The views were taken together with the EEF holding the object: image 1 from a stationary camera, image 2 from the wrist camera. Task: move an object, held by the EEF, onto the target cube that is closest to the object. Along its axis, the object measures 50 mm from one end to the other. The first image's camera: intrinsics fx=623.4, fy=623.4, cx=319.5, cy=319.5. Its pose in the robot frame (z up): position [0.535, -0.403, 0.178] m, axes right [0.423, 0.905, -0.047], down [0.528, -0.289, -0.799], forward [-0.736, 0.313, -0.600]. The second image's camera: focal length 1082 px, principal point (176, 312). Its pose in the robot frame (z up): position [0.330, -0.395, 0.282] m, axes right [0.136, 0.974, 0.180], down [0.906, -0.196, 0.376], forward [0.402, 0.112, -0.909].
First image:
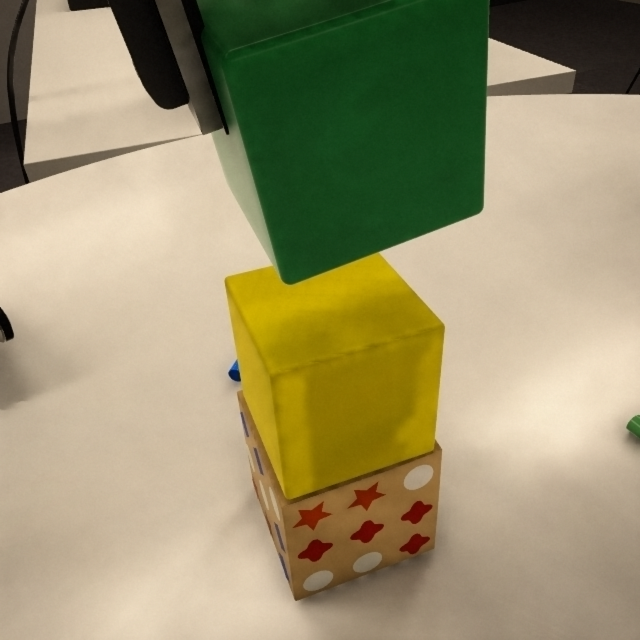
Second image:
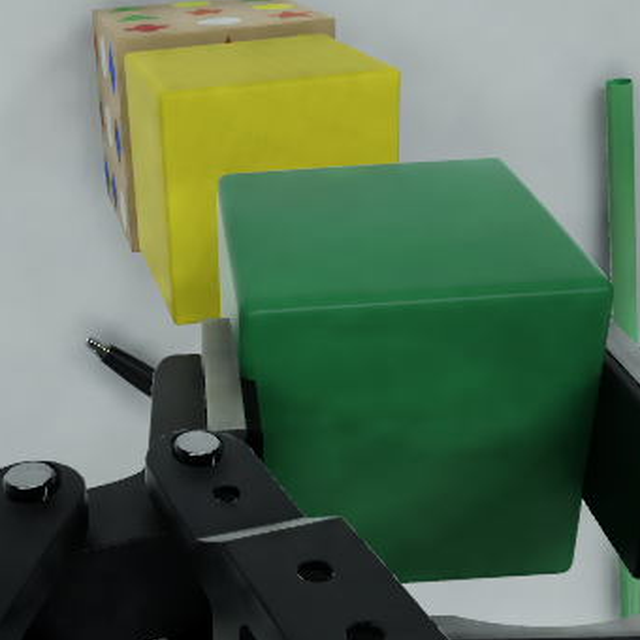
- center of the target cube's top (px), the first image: (327, 298)
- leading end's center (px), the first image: (346, 199)
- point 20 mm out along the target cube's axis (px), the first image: (324, 236)
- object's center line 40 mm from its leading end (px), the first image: (320, 33)
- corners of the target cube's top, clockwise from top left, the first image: (221, 275), (370, 240), (448, 324), (270, 375)
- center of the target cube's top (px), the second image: (285, 202)
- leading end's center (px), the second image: (355, 290)
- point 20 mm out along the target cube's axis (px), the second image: (314, 232)
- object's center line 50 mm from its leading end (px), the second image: (420, 451)
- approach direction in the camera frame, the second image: [-0.18, -0.38, 0.91]
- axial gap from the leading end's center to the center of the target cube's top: 33 mm
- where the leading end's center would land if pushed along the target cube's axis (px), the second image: (303, 233)
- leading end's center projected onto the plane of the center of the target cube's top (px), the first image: (348, 308)
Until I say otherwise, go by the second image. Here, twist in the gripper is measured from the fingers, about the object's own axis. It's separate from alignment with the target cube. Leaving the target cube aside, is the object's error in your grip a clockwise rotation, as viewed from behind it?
No
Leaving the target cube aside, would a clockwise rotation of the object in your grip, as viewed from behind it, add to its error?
No
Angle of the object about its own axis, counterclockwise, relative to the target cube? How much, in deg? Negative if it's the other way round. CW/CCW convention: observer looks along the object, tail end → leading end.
0
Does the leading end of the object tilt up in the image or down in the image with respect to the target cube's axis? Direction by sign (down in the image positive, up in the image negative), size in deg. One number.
-5
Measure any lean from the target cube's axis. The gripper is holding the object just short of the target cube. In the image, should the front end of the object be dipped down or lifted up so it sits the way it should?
down
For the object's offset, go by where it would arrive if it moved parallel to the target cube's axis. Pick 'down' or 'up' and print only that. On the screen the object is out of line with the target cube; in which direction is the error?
down
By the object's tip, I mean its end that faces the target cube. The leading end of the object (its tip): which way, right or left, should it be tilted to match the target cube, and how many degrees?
Left, 8°
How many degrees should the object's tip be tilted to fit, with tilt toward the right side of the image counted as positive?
-8°
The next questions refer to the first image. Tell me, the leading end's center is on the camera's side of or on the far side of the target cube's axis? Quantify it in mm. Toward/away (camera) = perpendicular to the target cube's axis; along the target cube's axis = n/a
camera's side, 5 mm
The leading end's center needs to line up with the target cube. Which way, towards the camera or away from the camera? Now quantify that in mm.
away, 5 mm
